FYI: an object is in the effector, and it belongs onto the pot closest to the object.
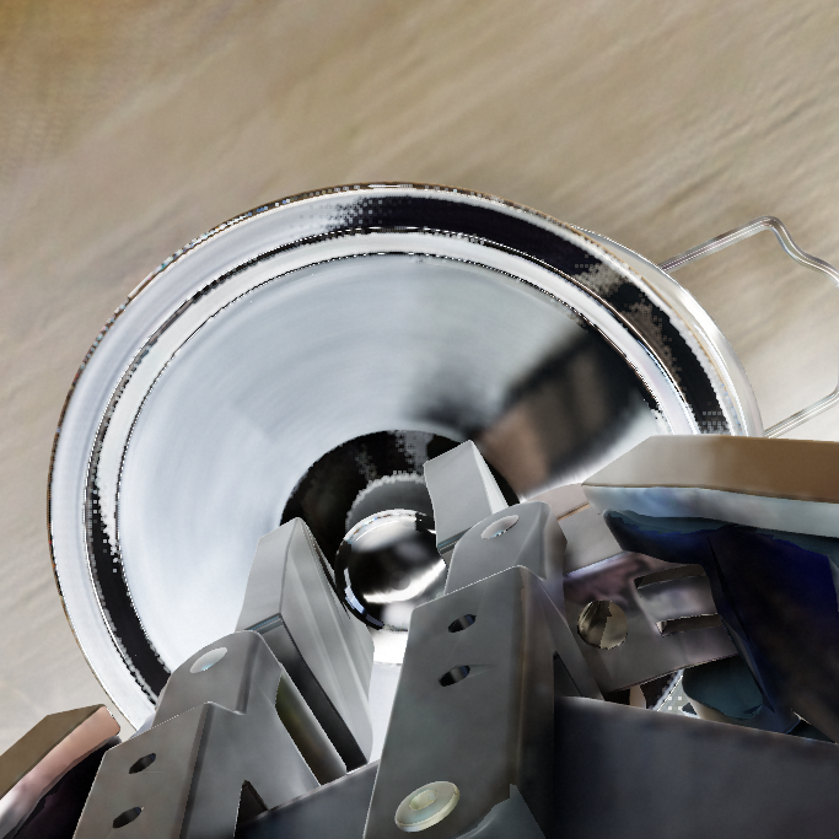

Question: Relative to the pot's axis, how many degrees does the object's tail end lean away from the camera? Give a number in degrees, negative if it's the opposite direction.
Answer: 0.8
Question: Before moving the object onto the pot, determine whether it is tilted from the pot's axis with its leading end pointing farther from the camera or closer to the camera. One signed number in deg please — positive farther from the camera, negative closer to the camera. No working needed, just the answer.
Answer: -0.8
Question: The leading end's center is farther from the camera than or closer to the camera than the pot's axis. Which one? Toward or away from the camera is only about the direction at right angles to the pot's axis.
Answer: closer
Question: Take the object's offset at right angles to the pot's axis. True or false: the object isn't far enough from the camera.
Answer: True
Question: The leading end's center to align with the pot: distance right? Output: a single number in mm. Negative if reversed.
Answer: 13.6
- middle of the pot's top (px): (497, 494)
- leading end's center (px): (406, 541)
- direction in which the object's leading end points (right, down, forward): [-0.03, -0.38, 0.92]
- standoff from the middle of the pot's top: 54.8 mm
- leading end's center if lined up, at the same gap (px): (494, 607)
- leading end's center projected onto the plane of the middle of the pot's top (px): (427, 440)
